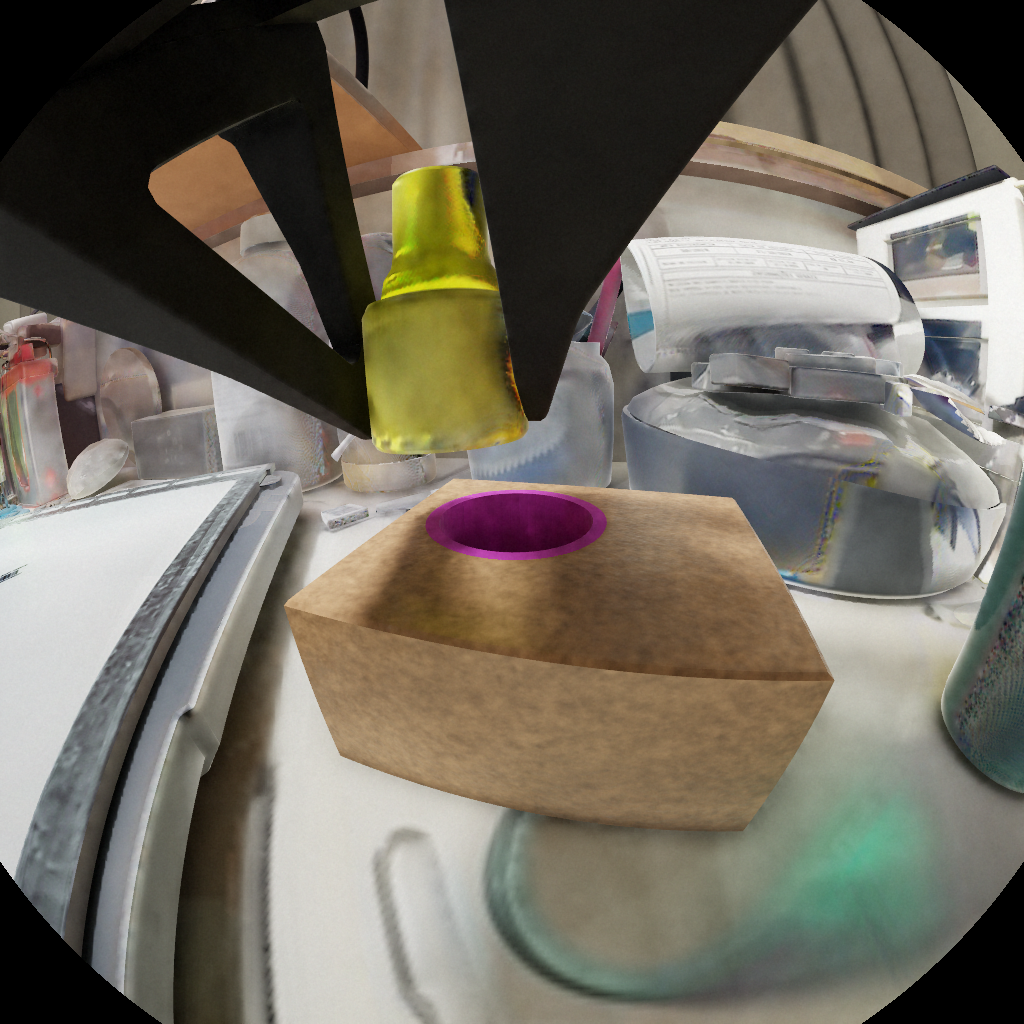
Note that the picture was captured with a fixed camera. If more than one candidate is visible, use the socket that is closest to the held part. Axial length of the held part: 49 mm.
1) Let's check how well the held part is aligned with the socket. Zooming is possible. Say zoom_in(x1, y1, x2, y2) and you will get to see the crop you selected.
zoom_in(170, 180, 750, 760)
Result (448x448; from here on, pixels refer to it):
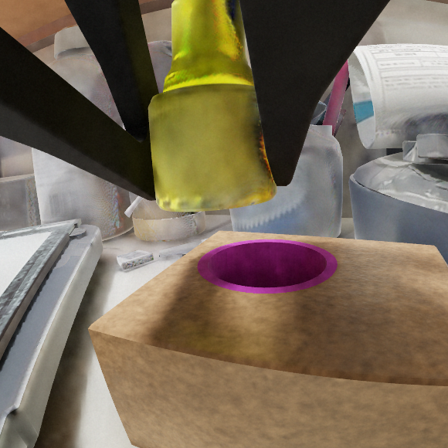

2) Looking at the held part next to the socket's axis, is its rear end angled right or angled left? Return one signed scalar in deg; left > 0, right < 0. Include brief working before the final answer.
Bottom at (216, 199)
30 mm back along its center line: (208, 71)
If it were straight, that would be at (211, 71)
The difference has a component of 3.1 px left
At about 4.45 px/mm, that's 3.1 / 4.45 = 0.7 mm
Its rear end leans asin(0.7 / 30) = 1° that way, so its bottom points right
So: 1

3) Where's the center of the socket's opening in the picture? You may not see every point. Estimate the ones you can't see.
(266, 260)

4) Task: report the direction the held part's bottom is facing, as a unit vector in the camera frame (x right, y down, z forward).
[0.04, 0.94, 0.34]

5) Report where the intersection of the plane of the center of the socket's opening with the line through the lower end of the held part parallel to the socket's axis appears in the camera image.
(220, 261)
